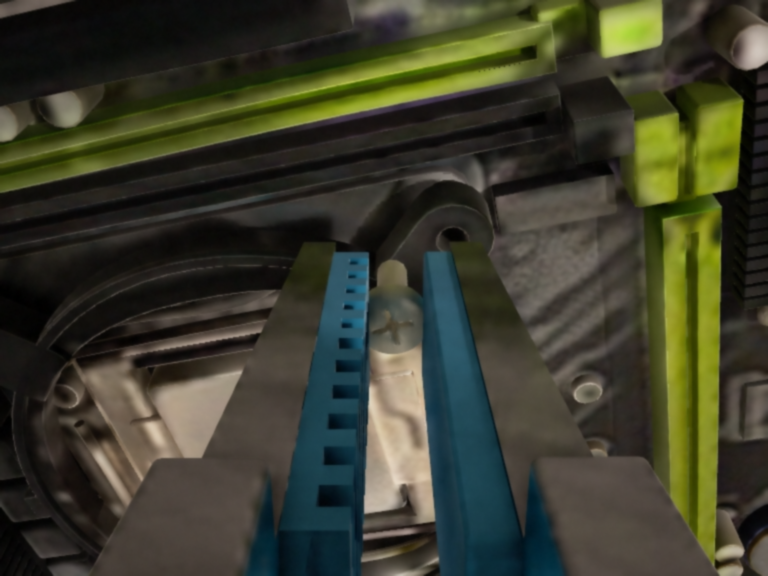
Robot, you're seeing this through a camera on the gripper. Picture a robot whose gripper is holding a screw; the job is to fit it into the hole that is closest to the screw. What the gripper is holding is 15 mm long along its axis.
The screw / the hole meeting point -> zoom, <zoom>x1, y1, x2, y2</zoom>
<zoom>250, 190, 530, 470</zoom>
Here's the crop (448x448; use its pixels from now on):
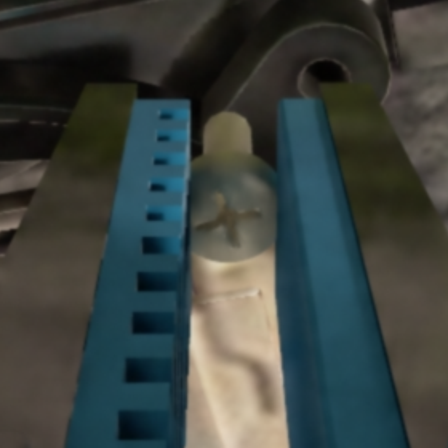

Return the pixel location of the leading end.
(227, 131)

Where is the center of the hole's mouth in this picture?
(324, 81)

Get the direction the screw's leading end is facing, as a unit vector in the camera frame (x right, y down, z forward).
[0.01, -0.44, 0.90]

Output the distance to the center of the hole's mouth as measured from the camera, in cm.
10.7 cm

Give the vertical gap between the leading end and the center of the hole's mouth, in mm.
7.9

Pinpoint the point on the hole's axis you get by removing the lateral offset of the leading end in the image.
(331, 130)

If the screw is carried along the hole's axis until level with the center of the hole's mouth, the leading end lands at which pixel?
(226, 82)

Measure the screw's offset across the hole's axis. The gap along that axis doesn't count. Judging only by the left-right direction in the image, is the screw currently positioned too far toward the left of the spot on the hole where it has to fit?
Yes

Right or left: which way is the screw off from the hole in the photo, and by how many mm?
Left, 8.6 mm

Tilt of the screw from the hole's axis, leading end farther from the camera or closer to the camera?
farther

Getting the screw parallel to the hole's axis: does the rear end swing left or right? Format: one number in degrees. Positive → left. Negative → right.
0.6
